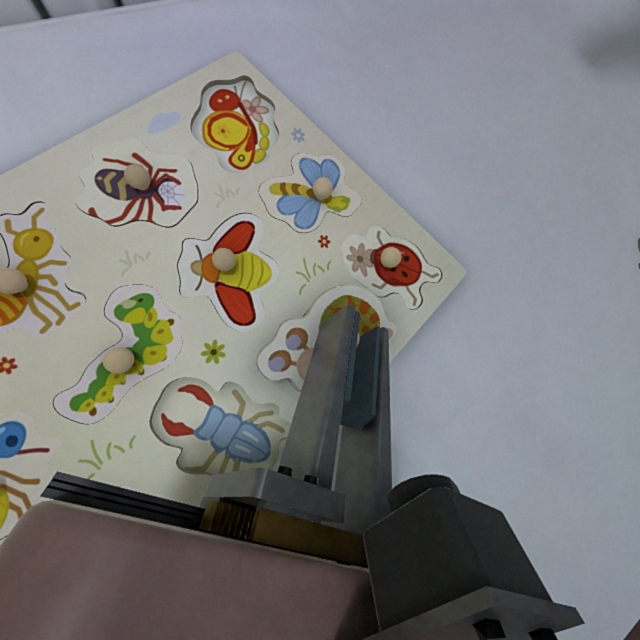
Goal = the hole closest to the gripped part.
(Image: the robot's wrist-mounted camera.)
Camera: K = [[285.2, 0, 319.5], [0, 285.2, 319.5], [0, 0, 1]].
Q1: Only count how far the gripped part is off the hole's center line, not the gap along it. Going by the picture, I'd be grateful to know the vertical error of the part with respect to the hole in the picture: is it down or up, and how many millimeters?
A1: Up, 1.3 mm

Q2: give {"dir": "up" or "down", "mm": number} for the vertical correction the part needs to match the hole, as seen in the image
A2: {"dir": "down", "mm": 1.3}
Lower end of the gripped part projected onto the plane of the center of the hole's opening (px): (323, 347)
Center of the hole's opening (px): (323, 349)
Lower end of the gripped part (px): (329, 343)

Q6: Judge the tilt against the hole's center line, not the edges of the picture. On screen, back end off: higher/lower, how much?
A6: Lower, 21°

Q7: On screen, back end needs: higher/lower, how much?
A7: Higher, 21°

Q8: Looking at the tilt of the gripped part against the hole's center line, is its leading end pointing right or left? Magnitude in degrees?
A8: 11° left

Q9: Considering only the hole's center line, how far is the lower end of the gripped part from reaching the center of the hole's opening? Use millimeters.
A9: Hard to tell from nearly end-on: roughly 10 to 27 mm. A look from the side would help.
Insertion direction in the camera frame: [-0.17, 0.21, 0.96]
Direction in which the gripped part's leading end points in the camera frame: [-0.34, -0.15, 0.93]
